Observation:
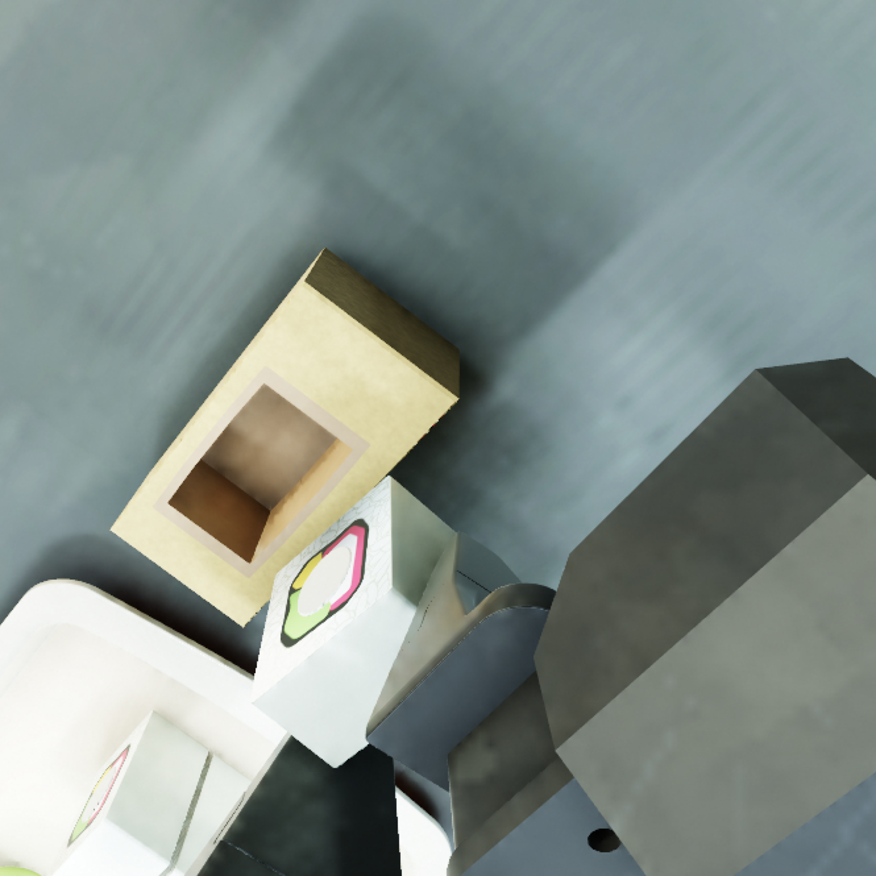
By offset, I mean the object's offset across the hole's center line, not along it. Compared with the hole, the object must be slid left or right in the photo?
Left
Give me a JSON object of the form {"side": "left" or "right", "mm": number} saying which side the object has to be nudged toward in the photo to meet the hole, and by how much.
{"side": "left", "mm": 28.6}
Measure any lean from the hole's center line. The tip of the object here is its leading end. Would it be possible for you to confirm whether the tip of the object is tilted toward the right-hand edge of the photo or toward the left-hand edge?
It is tilted toward the left-hand edge.
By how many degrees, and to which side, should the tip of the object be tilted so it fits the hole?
5° to the right
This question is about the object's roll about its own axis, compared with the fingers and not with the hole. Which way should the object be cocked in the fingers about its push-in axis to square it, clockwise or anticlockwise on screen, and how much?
anticlockwise, 8°
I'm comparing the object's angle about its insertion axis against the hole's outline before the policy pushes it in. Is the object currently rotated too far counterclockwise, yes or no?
No.
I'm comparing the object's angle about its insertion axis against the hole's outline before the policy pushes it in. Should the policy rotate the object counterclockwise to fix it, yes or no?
Yes.
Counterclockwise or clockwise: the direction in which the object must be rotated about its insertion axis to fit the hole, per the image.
counterclockwise
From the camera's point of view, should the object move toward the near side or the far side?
Toward the near side.
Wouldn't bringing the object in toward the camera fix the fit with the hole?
Yes
